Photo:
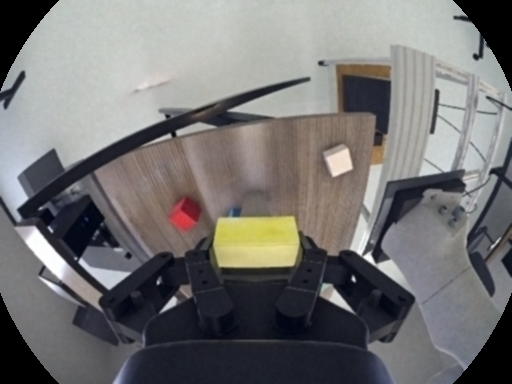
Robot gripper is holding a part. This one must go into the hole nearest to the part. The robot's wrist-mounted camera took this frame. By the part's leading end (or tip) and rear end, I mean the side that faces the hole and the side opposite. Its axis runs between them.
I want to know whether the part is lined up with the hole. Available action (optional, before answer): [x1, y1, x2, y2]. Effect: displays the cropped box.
[180, 210, 320, 350]
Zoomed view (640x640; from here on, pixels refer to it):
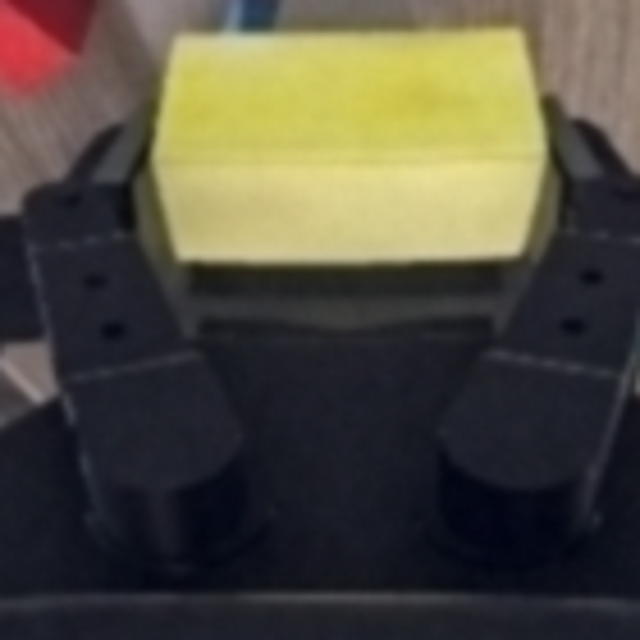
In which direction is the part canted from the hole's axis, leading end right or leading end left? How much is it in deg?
Right, 2°
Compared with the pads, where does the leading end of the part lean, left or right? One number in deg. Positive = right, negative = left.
0
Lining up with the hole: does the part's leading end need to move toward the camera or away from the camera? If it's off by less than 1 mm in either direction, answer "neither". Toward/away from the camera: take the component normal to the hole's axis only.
Away
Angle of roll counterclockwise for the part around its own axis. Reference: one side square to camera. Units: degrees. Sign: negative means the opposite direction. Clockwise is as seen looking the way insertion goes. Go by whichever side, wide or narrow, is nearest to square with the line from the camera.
-1
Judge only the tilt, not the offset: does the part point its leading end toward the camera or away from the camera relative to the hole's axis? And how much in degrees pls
Toward, 1°
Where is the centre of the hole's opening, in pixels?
(346, 222)
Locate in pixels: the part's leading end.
(348, 200)
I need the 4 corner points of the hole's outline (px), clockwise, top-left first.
(190, 152), (501, 152), (524, 292), (169, 293)
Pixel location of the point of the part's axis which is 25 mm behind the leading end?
(345, 108)
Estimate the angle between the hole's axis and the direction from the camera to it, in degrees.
35°
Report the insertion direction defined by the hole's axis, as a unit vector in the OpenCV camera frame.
[-0.01, 0.82, 0.58]
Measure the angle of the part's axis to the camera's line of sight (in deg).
37°
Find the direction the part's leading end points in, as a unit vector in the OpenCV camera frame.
[0.02, 0.82, 0.57]
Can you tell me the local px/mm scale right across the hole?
5.2
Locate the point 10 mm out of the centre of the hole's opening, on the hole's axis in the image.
(347, 192)
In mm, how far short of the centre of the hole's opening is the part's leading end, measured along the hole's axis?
10 mm
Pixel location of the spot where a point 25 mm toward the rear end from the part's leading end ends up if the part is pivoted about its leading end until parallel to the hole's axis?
(349, 109)
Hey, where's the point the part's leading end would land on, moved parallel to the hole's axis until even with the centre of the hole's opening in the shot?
(347, 231)
